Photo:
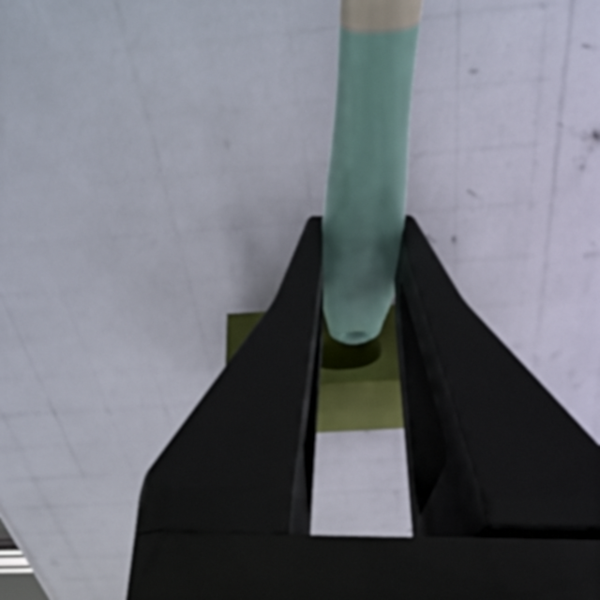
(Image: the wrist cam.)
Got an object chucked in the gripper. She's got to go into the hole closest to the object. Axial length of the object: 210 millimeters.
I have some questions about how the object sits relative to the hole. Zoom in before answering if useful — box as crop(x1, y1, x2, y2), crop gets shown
crop(230, 200, 440, 410)
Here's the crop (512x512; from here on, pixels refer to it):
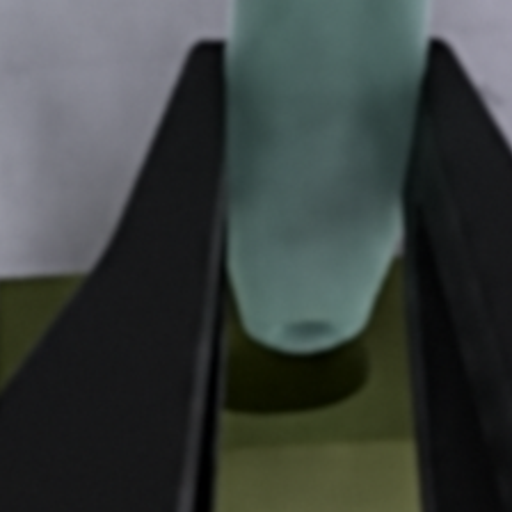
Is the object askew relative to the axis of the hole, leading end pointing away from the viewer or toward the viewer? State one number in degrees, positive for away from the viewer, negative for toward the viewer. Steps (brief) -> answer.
If it were straight, the object would be seen about 27° from end-on
It's seen about 25° from end-on
Its back end leans 27 - 25 = 2° toward the viewer, so its leading end points away from the viewer
Final answer: +2
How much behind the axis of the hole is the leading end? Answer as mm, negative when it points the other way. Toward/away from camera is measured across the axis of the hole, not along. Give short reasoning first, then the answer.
Leading end at [302, 340], hole at [276, 367]
Gap along the axis ≈ 3.6 mm
Pushed straight in, it lands at [301, 353]
Its miss has a component of 16.1 px away from the viewer
Scale that way ≈ 7.35 px/mm
Offset = 16.1 / 7.35 = 2.2 mm
Final answer: +2.2
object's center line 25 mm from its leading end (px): [310, 240]
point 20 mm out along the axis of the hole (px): [279, 287]
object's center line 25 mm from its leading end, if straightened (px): [309, 231]
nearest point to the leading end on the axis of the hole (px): [276, 354]
